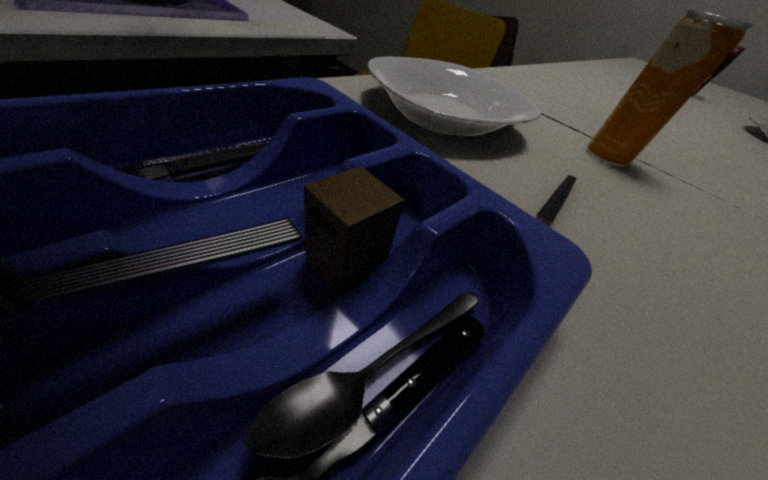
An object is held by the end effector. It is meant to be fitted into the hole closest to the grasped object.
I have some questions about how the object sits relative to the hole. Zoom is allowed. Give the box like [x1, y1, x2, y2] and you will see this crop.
[180, 110, 420, 350]
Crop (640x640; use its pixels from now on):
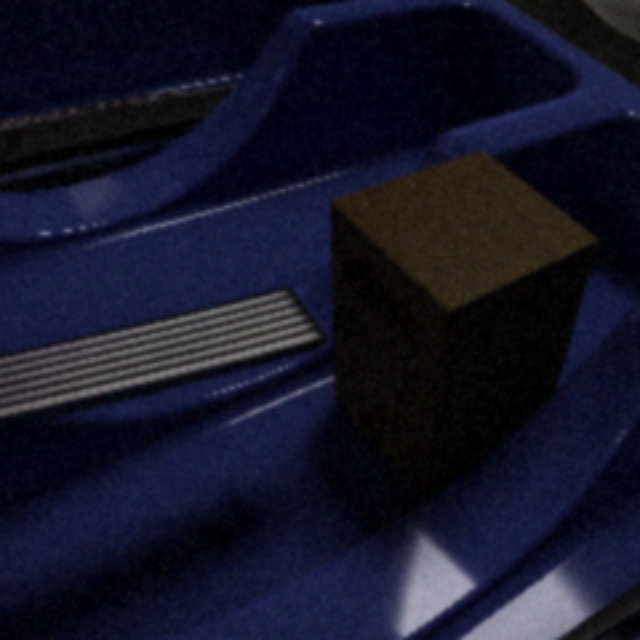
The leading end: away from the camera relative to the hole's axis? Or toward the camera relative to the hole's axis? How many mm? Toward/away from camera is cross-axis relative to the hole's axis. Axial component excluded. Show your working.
Leading end at [310, 313], hole at [380, 300]
Gap along the axis ≈ 9.9 mm
Pushed straight in, it lands at [356, 294]
Its miss has a component of 19.5 px away from the camera
Scale that way ≈ 2.33 px/mm
Offset = 19.5 / 2.33 = 8.4 mm
So: Away, 8.4 mm
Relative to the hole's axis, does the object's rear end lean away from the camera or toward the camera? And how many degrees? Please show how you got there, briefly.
If it were straight, the object would be seen about 69° from end-on
It's seen about 68° from end-on
Its rear end leans 69 - 68 = 1° toward the camera, so its leading end points away from the camera
So: Toward, 1°
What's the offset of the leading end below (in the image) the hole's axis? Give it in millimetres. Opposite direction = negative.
-2.7
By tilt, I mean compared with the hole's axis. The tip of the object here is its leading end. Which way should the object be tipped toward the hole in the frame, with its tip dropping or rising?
rising
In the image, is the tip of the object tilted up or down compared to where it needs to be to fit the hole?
down
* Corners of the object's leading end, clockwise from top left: [291, 282], [330, 334], [329, 346], [290, 294]
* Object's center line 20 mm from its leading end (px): [198, 341]
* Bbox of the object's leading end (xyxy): [290, 282, 330, 346]
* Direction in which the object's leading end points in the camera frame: [0.74, -0.26, 0.61]
